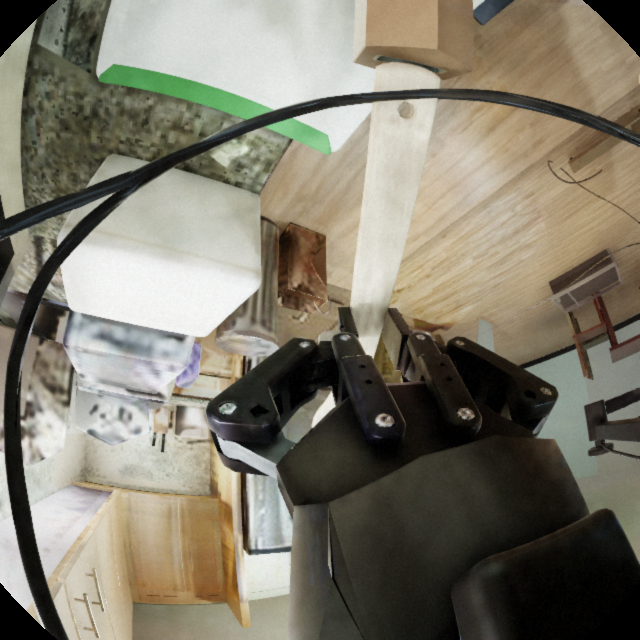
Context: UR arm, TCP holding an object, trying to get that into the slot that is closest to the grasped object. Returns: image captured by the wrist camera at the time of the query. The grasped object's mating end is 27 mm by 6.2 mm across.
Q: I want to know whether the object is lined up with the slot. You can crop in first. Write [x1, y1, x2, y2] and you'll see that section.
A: [290, 20, 570, 300]
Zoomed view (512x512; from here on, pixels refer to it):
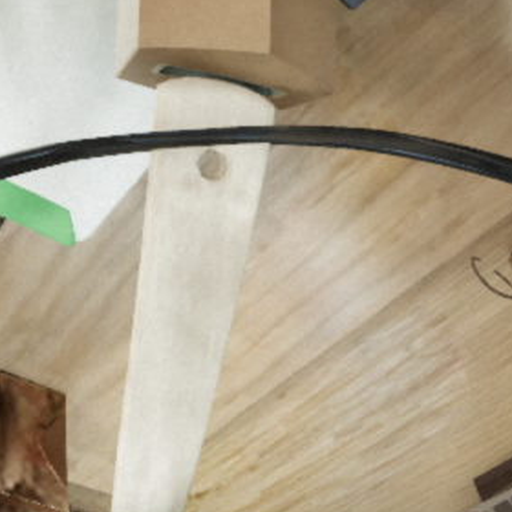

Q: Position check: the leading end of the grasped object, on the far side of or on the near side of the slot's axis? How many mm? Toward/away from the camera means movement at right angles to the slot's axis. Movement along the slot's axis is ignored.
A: Near side, 5.7 mm

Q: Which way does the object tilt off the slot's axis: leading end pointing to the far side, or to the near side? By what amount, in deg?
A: Near side, 7°

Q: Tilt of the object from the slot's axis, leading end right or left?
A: Right

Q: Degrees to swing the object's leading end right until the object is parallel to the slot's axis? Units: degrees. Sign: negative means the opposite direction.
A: -3
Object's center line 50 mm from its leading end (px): [193, 279]
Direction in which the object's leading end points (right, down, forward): [0.05, -0.74, -0.67]
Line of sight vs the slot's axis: 72°
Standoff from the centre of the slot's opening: 2.0 mm
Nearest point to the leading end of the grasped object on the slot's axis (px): [220, 88]
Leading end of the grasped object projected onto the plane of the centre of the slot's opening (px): [220, 73]
